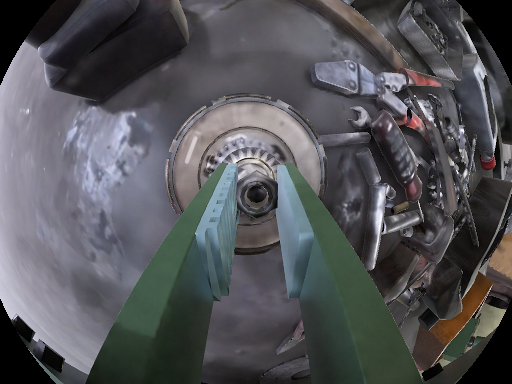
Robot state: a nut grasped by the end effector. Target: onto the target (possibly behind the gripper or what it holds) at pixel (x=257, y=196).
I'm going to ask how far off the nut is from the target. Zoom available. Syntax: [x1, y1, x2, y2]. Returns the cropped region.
[200, 140, 300, 240]
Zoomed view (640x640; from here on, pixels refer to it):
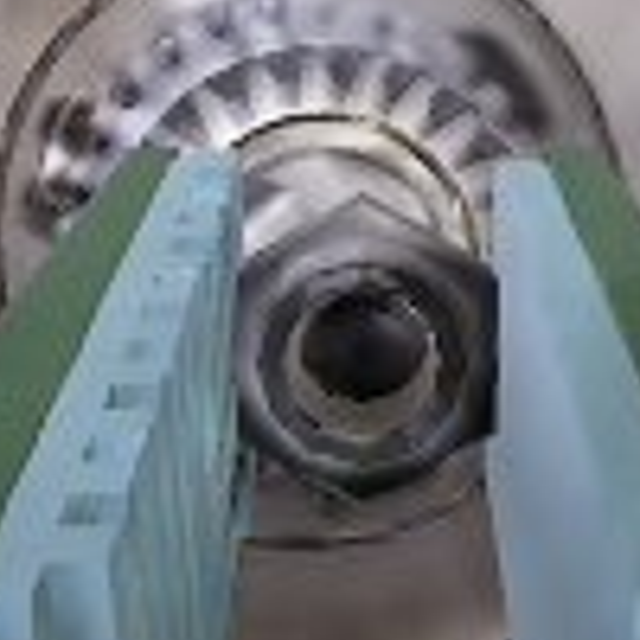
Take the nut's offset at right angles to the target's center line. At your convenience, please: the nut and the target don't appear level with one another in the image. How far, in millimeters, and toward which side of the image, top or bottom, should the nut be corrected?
Toward the bottom, 2.0 mm
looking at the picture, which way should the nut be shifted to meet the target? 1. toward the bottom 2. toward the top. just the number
1
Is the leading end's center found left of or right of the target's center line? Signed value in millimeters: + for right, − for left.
-0.4
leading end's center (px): (362, 335)
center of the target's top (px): (366, 360)
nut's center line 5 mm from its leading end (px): (362, 351)
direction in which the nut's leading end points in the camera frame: [0.01, -0.21, 0.98]
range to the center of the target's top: 8.4 cm
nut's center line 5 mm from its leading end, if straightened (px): (371, 351)
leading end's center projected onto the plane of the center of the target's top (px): (360, 331)
